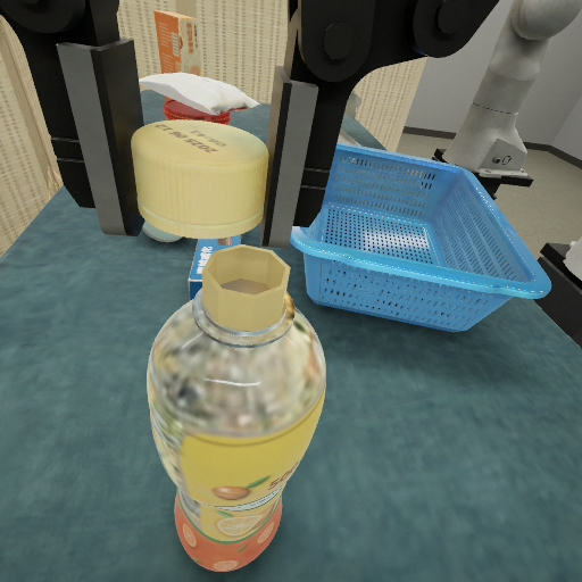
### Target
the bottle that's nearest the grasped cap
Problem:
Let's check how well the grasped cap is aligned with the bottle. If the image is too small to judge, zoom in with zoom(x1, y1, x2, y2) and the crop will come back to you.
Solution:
zoom(20, 50, 330, 360)
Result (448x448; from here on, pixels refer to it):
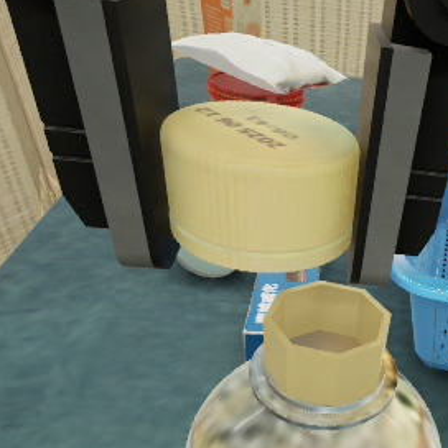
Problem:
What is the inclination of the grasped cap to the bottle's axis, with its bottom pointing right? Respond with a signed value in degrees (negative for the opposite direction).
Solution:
-1
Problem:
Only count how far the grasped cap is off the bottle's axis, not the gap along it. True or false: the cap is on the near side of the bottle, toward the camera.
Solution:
False
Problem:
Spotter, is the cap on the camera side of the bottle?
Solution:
No
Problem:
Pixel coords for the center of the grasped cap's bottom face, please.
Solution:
[265, 226]
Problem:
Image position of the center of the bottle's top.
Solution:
[329, 316]
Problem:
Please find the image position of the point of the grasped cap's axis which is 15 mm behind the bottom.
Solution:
[264, 139]
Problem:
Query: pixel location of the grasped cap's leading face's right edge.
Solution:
[352, 233]
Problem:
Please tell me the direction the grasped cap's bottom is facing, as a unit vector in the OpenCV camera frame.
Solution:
[-0.15, 0.75, 0.64]
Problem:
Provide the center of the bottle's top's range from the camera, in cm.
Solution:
9.8 cm
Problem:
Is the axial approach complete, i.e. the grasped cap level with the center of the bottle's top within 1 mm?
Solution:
No
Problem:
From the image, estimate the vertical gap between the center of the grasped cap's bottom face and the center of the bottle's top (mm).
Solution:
17 mm
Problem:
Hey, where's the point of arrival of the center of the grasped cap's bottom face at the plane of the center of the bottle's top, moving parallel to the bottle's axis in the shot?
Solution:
[267, 304]
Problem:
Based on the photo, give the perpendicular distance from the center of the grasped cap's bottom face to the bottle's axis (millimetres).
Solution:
13 mm
